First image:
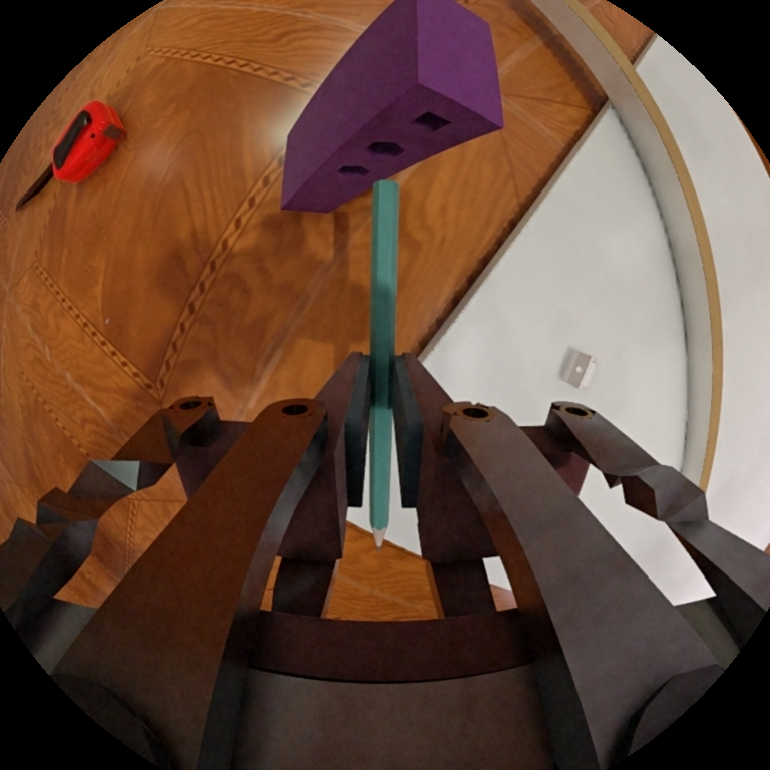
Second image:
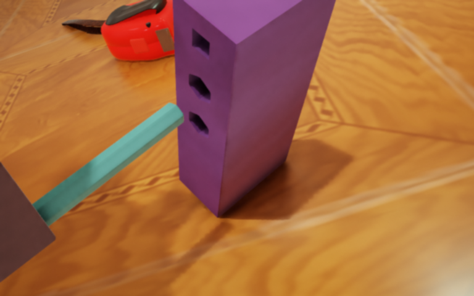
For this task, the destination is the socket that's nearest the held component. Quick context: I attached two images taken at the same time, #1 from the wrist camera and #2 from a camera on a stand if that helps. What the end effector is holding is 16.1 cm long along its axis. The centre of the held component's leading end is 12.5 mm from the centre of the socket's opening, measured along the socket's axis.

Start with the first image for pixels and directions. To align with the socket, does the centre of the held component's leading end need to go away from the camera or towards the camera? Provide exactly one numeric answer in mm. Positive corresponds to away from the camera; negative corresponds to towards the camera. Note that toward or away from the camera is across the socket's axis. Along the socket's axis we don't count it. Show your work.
The first image: leading end at (386, 183), socket at (384, 149)
The second image: leading end at (177, 111), socket at (199, 88)
Let g be the gap along the axis, d the offset away from the first image's camera, and s the offset to the right in the first image
s ≈ 0.8 mm
In the first image it looks 12.1 mm out along the axis: 0.89 g + 0.46 d = 12.1
In the second image it looks 2.2 mm across the axis (down is positive): 0.87 d + 0.49 s = 2.2
Solving: g = 12.5 mm, d = 2.1 mm
So: -2.1
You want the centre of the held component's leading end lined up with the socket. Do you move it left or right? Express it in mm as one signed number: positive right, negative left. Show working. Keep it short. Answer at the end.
Leading end at (386, 183), socket at (384, 149)
Gap along the axis ≈ 12.5 mm
Pushed straight in, it lands at (387, 152)
Its miss has a component of 2.4 px right
Scale that way ≈ 2.94 px/mm
Offset = 2.4 / 2.94 = 0.8 mm
So: -0.8
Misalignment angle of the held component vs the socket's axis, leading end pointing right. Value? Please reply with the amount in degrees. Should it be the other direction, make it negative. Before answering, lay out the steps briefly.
Leading end at (386, 183)
50 mm back along its center line: (382, 325)
If it were straight, that would be at (381, 325)
The difference has a component of 1.6 px right
At about 2.94 px/mm, that's 1.6 / 2.94 = 0.5 mm
Its tail end leans asin(0.5 / 50) = 1° that way, so its leading end points left
So: -1
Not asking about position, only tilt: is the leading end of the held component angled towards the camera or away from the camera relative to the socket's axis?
towards
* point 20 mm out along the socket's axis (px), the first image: (382, 201)
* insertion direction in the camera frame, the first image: [0.03, -0.96, -0.29]
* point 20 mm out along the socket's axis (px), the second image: (158, 117)
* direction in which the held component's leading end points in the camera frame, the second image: [0.70, -0.59, 0.40]
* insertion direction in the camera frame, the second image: [0.72, -0.56, 0.41]
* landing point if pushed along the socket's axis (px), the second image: (202, 93)
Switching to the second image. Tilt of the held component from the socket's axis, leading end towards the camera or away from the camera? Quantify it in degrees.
0°
